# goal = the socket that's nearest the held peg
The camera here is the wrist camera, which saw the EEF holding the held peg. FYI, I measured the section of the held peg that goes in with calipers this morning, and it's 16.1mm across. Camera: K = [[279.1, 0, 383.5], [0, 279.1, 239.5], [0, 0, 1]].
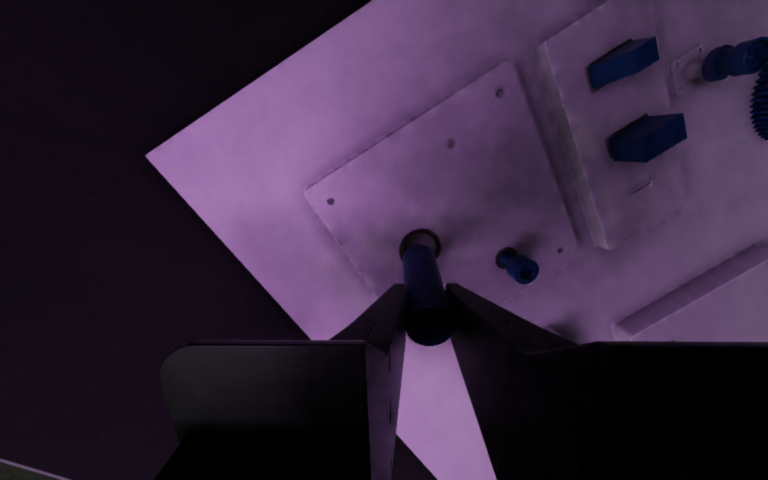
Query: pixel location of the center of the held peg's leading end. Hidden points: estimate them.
[418, 258]
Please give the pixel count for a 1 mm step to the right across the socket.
1.9
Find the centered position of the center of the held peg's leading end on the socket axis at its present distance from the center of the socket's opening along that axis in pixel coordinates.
[423, 254]
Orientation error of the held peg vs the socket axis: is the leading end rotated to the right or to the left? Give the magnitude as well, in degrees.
10° right
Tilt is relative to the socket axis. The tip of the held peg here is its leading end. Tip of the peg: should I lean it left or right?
Left.
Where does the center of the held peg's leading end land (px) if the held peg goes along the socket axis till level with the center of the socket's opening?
[415, 253]
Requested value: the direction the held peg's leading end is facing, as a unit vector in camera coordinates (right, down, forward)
[0.03, -0.40, 0.91]
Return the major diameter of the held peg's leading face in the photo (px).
33
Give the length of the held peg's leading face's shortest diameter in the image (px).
29
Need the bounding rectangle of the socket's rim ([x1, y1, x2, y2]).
[403, 233, 436, 264]
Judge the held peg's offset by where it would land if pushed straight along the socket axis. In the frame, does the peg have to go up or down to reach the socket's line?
It has to go up in the frame.
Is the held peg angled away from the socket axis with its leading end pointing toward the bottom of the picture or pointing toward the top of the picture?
Up
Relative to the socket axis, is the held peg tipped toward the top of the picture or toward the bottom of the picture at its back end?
Down
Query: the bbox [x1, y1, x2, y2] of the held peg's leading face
[402, 243, 435, 273]
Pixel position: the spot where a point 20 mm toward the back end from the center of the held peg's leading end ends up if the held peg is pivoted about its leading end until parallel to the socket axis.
[430, 276]
